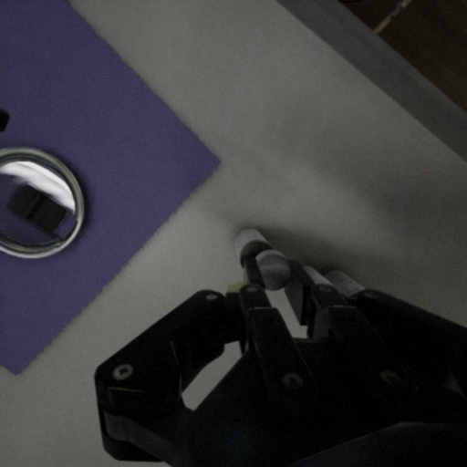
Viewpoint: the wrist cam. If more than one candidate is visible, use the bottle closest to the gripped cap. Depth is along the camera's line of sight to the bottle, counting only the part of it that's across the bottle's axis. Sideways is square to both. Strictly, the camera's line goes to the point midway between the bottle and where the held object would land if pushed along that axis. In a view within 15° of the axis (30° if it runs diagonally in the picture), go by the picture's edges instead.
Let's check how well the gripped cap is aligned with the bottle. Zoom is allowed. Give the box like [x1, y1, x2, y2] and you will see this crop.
[220, 210, 320, 310]
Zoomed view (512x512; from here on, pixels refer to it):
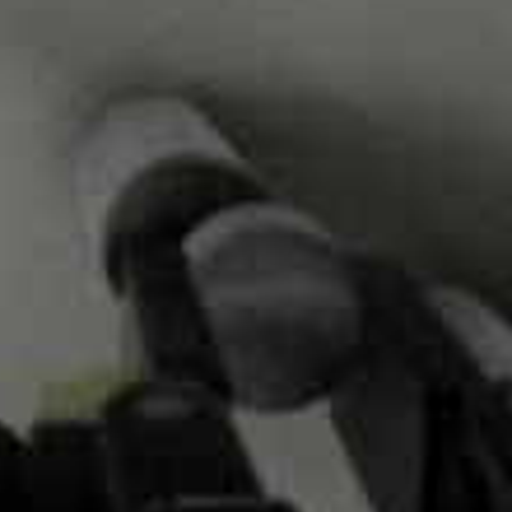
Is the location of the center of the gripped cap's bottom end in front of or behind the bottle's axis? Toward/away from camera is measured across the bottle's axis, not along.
Behind
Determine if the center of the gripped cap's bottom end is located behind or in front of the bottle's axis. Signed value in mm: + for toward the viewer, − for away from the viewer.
-2.9
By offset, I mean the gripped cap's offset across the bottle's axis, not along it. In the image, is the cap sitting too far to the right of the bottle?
Yes
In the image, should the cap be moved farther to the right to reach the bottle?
No
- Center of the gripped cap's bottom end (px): x=255, y=291
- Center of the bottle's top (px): x=207, y=271
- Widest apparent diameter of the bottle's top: 131 px
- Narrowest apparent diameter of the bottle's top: 124 px
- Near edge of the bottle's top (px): x=174, y=217
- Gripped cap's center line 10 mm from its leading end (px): x=271, y=315
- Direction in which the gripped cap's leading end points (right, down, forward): [-0.06, -0.16, 0.99]
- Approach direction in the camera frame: [-0.06, -0.17, 0.98]
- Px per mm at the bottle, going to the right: 8.1
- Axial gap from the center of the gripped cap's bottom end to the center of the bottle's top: 6.7 mm
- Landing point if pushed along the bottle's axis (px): x=245, y=276
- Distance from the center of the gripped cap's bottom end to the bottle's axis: 4.7 mm
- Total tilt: 1°
